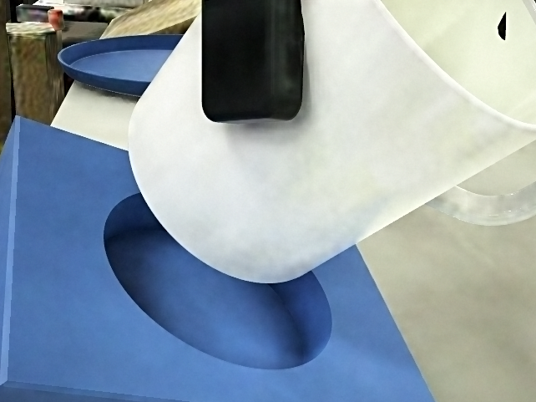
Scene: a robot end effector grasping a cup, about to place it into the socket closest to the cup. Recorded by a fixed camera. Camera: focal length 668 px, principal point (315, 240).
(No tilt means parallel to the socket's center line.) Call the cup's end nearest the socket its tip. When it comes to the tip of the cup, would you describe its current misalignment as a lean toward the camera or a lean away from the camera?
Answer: Away

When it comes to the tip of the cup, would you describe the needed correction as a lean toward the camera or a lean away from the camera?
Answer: Toward

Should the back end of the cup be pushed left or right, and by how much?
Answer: Left, 12.4°

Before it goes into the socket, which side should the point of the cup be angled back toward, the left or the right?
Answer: It should be angled back toward the right.

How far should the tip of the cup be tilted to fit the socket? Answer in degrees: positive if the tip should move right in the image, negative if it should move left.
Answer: +12.4°

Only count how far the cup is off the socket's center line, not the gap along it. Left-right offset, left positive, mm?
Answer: 11 mm

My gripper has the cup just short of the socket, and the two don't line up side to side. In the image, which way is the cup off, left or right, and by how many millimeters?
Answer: Left, 11 mm

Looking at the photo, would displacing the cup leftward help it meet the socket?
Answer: No

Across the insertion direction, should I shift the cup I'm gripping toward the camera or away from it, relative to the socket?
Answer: I should shift it toward the camera.

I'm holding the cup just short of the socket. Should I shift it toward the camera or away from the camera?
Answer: I should shift it toward the camera.

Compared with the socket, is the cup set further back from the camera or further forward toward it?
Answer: Further back
